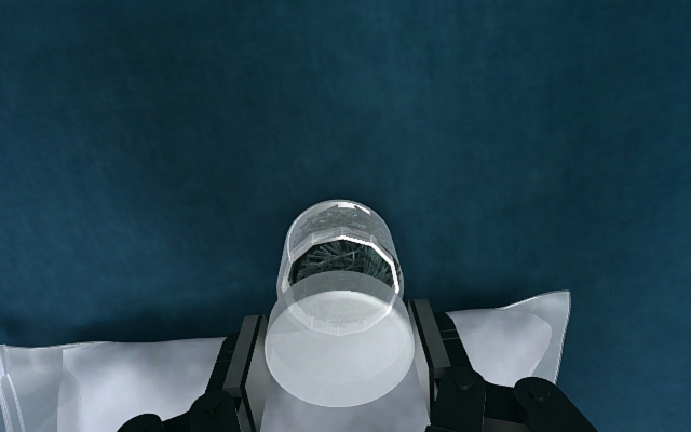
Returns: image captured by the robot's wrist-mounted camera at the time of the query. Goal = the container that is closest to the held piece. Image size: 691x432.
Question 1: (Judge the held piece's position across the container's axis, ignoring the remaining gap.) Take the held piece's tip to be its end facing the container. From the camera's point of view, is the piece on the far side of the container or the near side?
The far side
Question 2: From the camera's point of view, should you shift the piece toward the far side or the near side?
The near side
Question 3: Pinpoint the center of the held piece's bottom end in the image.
(339, 331)
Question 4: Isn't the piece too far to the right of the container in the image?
No
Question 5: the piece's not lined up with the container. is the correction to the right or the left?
to the right
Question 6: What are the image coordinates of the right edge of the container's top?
(398, 286)
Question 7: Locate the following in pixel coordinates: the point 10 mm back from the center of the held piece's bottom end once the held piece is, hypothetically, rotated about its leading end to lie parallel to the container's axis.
(340, 348)
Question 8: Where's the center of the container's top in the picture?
(340, 288)
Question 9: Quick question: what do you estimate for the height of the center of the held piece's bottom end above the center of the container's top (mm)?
15.4 mm
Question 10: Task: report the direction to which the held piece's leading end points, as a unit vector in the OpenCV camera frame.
[-0.03, -0.42, 0.91]
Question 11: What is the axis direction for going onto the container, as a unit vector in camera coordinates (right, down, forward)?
[-0.03, -0.40, 0.92]
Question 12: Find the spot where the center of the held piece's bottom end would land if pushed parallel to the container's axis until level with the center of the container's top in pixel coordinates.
(338, 307)
